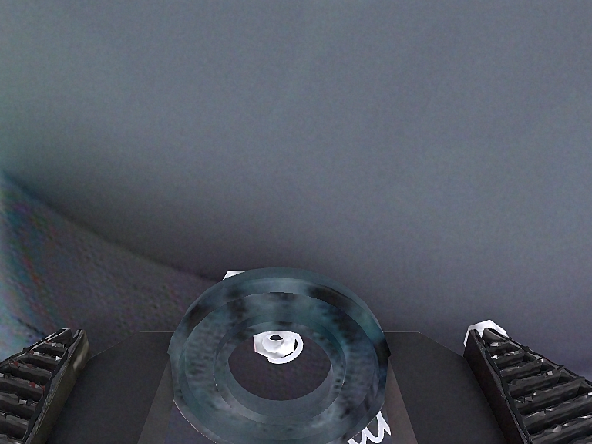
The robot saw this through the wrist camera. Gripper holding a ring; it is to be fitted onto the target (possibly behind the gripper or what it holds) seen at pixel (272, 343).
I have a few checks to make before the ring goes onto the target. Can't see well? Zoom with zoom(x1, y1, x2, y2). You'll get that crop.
zoom(120, 154, 410, 444)
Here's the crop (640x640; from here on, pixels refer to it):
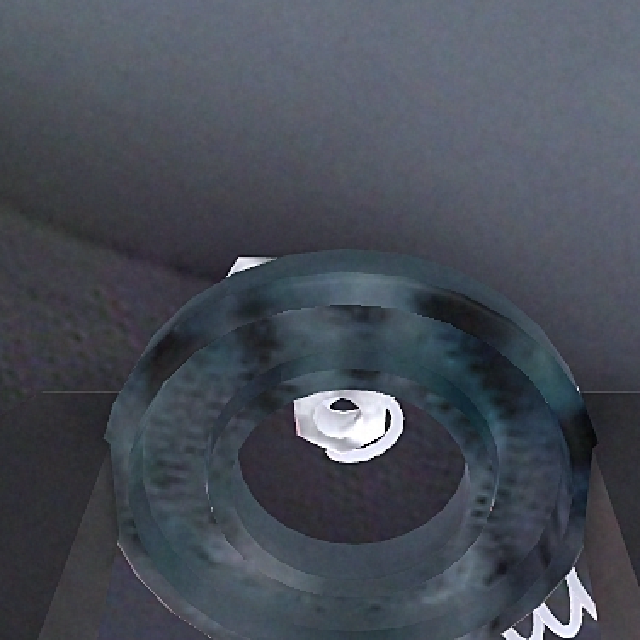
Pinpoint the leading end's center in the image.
(352, 455)
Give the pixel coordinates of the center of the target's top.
(336, 418)
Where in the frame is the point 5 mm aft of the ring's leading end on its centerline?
(350, 489)
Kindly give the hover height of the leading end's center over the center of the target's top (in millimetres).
3
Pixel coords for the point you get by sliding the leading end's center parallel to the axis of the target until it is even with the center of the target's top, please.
(355, 435)
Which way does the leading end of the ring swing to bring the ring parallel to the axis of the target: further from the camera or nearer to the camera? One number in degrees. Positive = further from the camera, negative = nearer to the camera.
-1
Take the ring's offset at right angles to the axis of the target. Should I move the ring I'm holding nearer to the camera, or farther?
I should move it nearer.
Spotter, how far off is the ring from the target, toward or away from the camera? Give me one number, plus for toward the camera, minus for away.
-2 mm
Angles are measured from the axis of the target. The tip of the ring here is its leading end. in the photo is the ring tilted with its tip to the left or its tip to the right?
left
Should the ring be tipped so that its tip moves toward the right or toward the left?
Its tip should move toward the right.
